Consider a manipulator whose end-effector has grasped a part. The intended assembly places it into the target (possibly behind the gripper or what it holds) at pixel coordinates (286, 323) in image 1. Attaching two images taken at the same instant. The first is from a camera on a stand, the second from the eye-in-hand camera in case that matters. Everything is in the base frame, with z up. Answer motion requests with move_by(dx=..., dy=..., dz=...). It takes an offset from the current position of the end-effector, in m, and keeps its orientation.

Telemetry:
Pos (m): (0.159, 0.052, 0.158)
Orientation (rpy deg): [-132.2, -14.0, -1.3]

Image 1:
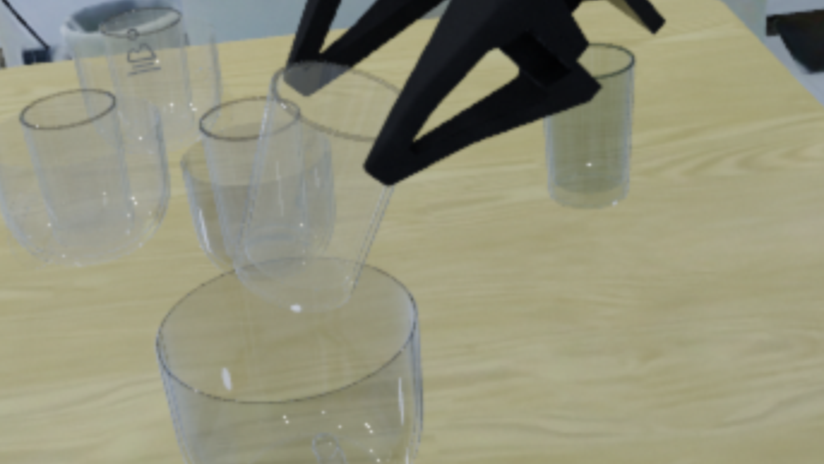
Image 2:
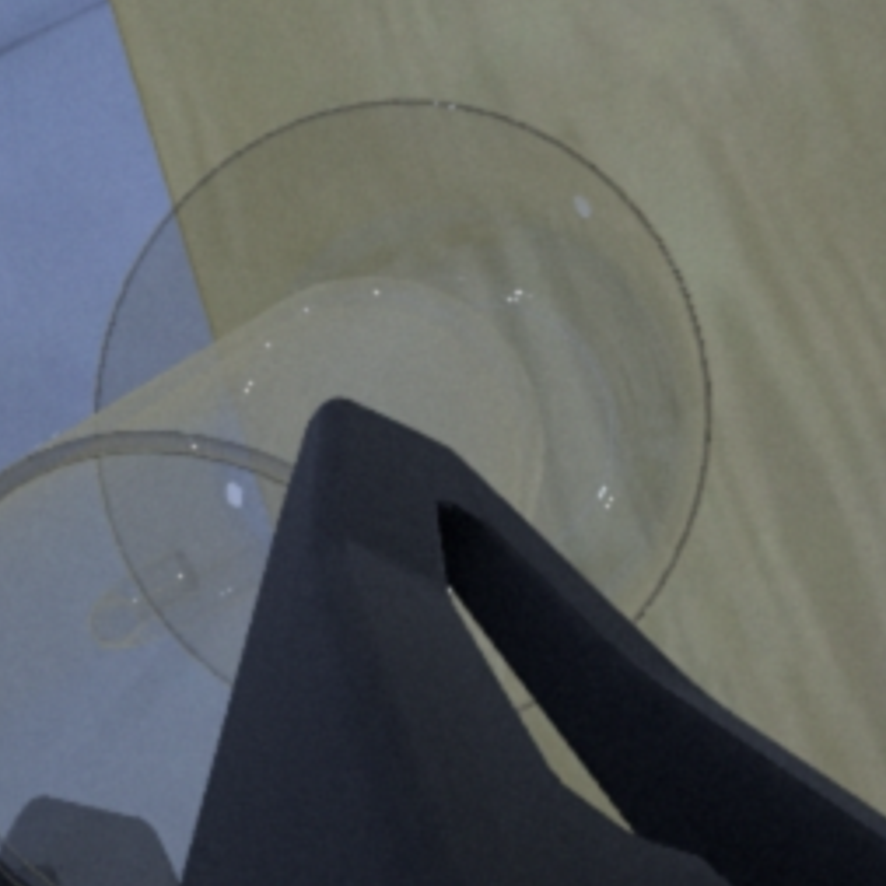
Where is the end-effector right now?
(0.159, 0.052, 0.158)
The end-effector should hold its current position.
move_by(dx=0.000, dy=0.000, dz=0.000)
